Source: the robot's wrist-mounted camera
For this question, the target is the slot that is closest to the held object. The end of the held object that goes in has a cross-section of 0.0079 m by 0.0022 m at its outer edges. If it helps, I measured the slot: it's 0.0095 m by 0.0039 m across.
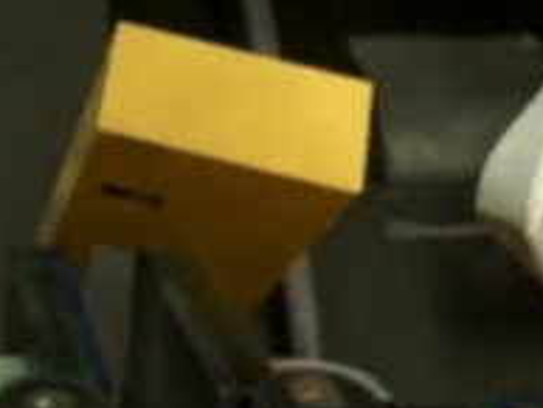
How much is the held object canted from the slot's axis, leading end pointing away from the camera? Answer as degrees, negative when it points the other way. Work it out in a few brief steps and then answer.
If it were straight, the held object would be seen about 68° from end-on
It's seen about 85° from end-on
Its back end leans 85 - 68 = 17° away from the camera, so its leading end points toward the camera
Answer: -17

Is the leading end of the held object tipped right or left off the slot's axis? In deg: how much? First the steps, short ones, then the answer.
Leading end at [119, 248]
10 mm back along its center line: [104, 326]
If it were straight, that would be at [106, 322]
The difference has a component of 1.0 px left
At about 8.03 px/mm, that's 1.0 / 8.03 = 0.1 mm
Its back end leans asin(0.1 / 10) = 1° that way, so its leading end points right
Answer: right, 1°

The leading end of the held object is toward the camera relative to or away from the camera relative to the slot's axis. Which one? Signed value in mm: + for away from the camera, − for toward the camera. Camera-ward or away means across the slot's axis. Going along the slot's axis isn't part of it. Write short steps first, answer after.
Leading end at [119, 248], slot at [132, 195]
Gap along the axis ≈ 15.6 mm
Pushed straight in, it lands at [139, 142]
Its miss has a component of 53.8 px toward the camera
Scale that way ≈ 3.06 px/mm
Offset = 53.8 / 3.06 = 17.6 mm
Answer: -17.6
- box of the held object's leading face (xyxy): [88, 241, 151, 256]
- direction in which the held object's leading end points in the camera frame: [0.22, -0.95, 0.21]
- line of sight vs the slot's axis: 66°
